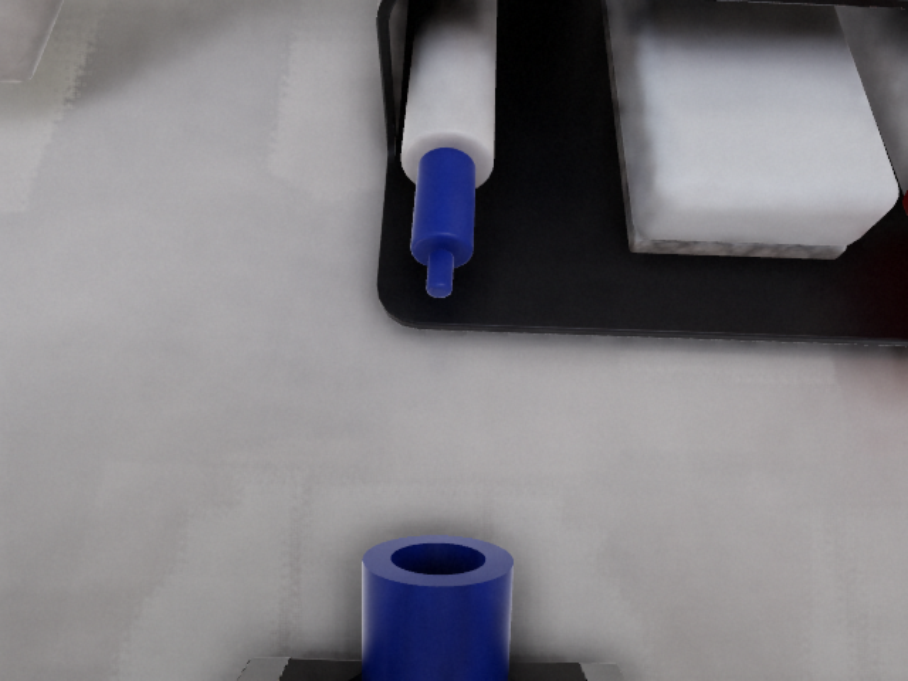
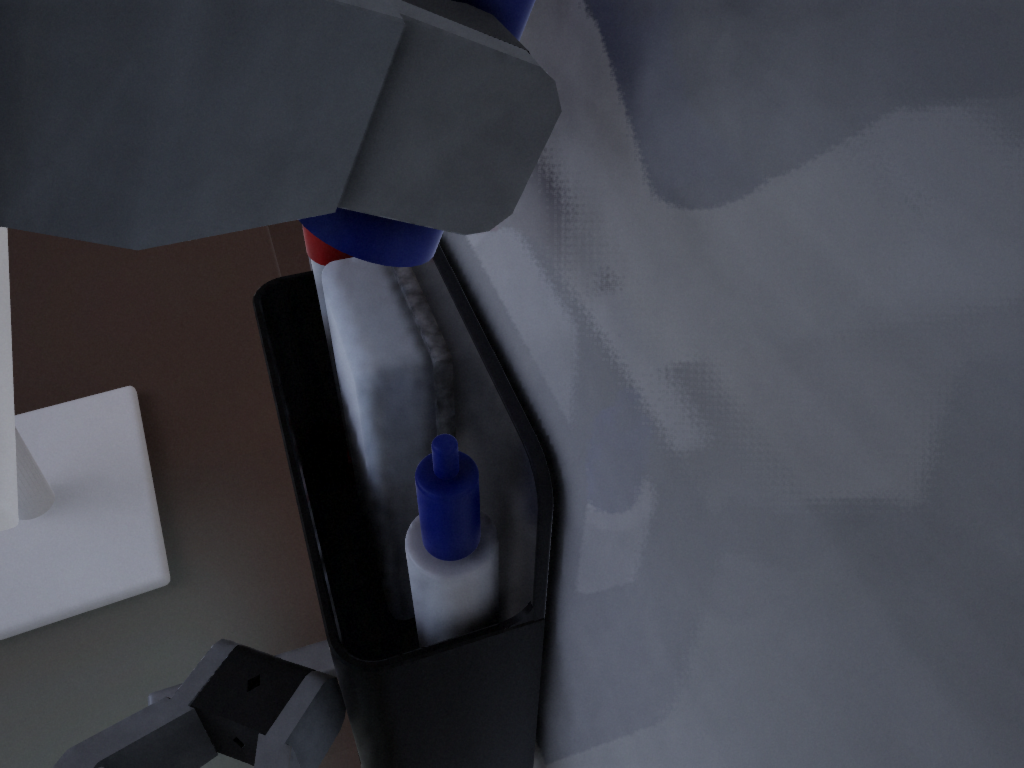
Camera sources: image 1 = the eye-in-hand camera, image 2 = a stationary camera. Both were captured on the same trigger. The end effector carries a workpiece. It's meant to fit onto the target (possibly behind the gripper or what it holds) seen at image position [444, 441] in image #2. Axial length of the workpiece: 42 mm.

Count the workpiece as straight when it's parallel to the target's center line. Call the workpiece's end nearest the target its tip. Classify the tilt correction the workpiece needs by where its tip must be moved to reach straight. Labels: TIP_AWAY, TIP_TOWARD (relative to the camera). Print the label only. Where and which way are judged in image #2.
TIP_AWAY

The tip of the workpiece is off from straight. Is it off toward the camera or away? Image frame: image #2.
toward

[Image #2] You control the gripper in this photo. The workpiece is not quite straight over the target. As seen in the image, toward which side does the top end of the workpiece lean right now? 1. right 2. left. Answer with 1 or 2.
1

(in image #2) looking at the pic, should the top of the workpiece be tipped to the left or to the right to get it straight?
left

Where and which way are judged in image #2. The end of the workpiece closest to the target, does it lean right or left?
It leans left.

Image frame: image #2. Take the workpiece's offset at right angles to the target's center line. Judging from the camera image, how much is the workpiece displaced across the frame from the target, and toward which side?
8.4 mm toward the left

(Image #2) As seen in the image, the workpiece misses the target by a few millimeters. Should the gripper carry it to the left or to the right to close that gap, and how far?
To the right, 8.4 mm
